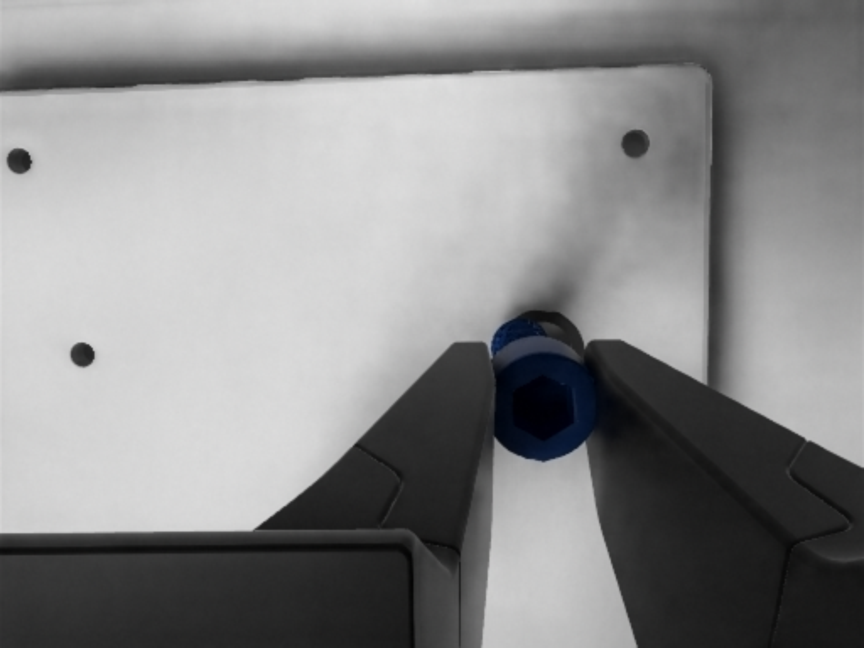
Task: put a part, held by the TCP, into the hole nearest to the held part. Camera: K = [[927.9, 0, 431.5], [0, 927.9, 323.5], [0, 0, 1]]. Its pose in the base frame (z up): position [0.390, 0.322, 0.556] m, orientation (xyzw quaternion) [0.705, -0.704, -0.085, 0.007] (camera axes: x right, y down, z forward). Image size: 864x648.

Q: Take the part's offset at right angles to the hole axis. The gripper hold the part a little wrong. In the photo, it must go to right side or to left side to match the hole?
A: Right side

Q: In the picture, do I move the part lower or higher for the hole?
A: Move it lower in the picture.

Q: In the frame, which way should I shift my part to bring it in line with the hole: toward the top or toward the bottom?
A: bottom

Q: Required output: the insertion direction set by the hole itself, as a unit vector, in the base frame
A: [0.00, 0.00, -1.00]

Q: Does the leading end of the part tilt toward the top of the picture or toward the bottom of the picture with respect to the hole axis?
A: Up

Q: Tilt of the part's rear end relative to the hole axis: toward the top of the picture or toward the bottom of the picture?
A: Down

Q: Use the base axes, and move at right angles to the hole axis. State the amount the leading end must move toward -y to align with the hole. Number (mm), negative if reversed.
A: 3.1

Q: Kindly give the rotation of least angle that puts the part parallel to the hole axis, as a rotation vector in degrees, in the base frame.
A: [-6, 5, 0]

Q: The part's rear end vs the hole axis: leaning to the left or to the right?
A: Right

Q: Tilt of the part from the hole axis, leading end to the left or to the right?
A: Left
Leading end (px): [519, 345]
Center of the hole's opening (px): [541, 352]
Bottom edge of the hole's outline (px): [541, 382]
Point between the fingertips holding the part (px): [525, 383]
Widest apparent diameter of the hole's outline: 62 px
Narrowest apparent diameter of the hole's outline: 60 px
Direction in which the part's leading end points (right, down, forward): [0.00, -0.22, 0.97]

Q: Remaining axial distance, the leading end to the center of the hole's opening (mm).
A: Unclear when looking along the axis: roughly 0 to 13 mm. A side view would help.
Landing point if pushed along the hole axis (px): [520, 342]
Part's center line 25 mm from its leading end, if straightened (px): [516, 379]
